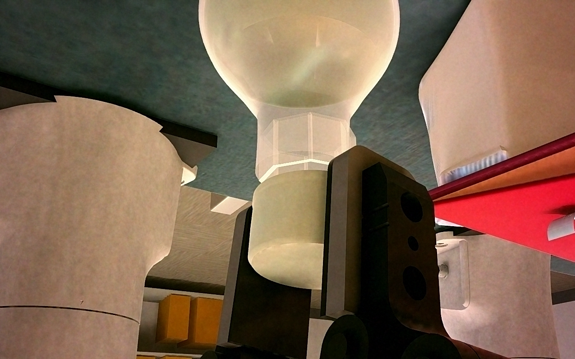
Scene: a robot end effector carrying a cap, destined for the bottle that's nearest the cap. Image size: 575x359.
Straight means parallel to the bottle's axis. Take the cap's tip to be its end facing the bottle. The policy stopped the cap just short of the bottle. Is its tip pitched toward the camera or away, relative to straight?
Its tip is pitched away from the camera.
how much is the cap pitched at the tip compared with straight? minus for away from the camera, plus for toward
-6.6°
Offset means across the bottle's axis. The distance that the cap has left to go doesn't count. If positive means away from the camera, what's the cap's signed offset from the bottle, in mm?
-7 mm
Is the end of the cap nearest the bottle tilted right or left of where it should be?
right
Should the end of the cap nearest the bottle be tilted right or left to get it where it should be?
left
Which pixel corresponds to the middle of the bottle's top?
x=308, y=180
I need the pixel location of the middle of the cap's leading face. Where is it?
x=316, y=203
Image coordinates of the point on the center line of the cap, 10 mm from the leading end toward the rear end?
x=314, y=240
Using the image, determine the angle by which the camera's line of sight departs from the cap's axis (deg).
61.9
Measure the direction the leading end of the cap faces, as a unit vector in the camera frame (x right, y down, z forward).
[0.08, -0.86, 0.50]
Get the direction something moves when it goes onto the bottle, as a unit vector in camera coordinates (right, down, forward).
[0.00, -0.91, 0.41]
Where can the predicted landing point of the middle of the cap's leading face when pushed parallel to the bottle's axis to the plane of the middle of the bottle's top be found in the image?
x=316, y=169
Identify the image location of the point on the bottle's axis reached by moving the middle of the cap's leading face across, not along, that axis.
x=309, y=213
